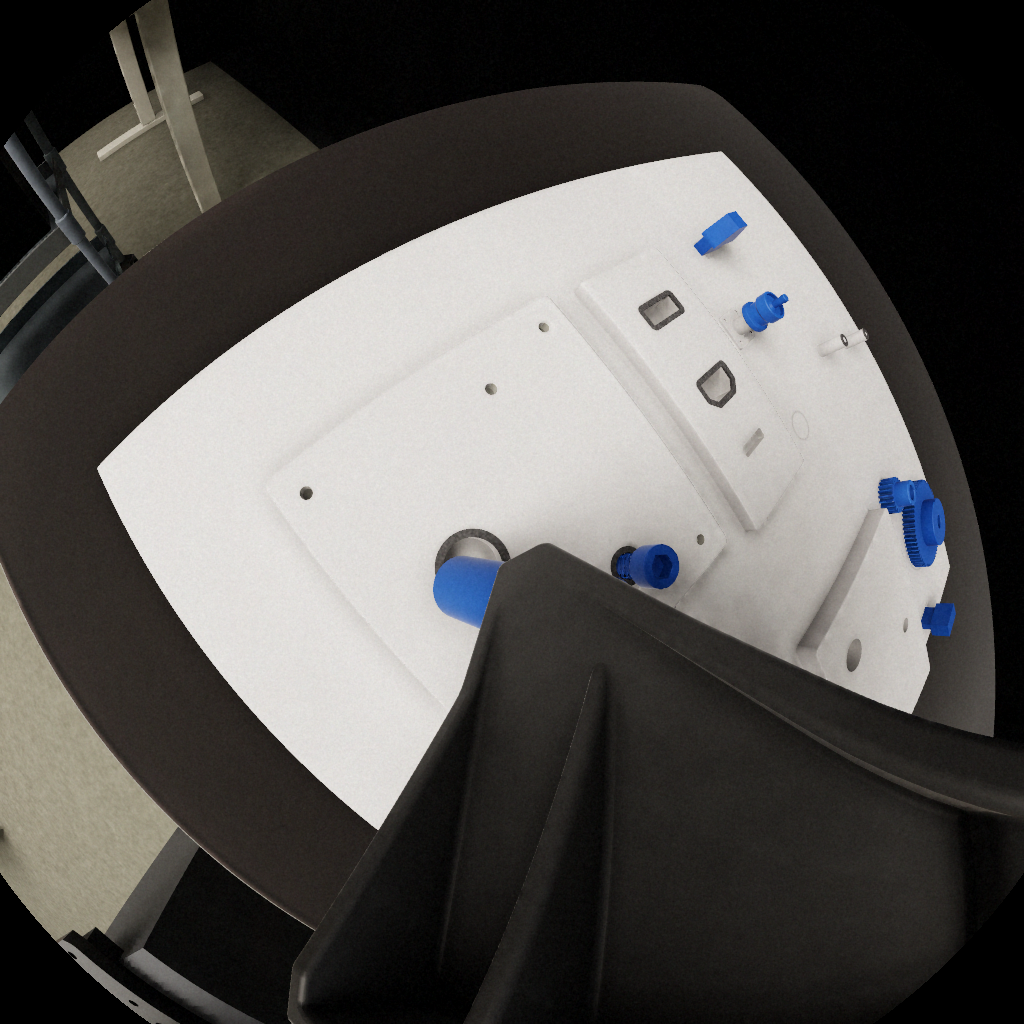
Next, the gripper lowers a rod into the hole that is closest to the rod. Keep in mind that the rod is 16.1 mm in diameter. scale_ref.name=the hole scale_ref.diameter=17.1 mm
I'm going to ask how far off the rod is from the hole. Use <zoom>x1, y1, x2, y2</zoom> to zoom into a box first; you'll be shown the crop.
<zoom>380, 490, 550, 660</zoom>
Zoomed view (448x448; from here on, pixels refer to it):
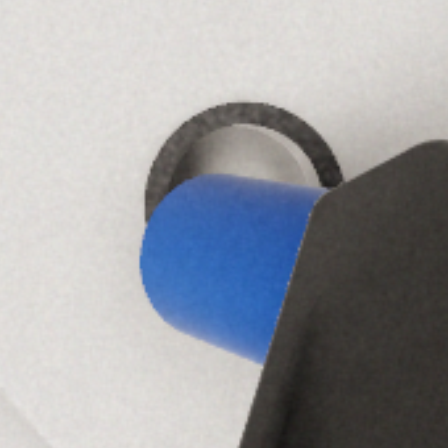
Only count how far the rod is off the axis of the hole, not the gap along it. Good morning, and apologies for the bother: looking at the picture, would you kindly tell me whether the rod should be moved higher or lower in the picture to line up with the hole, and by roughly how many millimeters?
Higher, by 4.7 mm
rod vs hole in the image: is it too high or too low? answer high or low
low
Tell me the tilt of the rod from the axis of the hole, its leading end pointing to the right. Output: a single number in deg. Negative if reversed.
-20
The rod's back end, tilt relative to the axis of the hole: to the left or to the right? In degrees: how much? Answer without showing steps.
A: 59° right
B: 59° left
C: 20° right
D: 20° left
C
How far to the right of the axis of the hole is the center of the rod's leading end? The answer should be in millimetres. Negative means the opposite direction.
-5.2
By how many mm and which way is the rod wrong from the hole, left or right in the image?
5.2 mm left
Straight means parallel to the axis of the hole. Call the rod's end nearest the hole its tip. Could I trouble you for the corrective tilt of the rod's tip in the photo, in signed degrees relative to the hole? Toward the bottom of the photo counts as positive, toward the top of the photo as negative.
+4°
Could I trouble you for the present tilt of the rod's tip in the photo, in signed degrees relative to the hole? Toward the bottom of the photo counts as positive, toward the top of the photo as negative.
-4°
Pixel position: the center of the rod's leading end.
(212,255)
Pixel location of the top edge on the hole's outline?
(247,123)
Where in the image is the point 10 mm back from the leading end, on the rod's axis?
(267,270)
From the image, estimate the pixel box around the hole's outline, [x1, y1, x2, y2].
[167, 124, 325, 284]
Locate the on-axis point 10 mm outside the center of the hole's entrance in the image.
(266,207)
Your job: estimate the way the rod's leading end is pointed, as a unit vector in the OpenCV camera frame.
[-0.58, 0.01, 0.81]
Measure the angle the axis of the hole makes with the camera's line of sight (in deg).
11°
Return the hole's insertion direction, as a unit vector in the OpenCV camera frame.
[-0.27, 0.10, 0.96]
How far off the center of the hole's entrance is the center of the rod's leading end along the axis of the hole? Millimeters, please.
Unclear from nearly end-on: about 0 to 13 mm. A look from the side would help.
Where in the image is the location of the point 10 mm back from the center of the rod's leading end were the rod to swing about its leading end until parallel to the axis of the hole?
(230,263)
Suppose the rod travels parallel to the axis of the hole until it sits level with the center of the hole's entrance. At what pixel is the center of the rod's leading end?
(198,249)
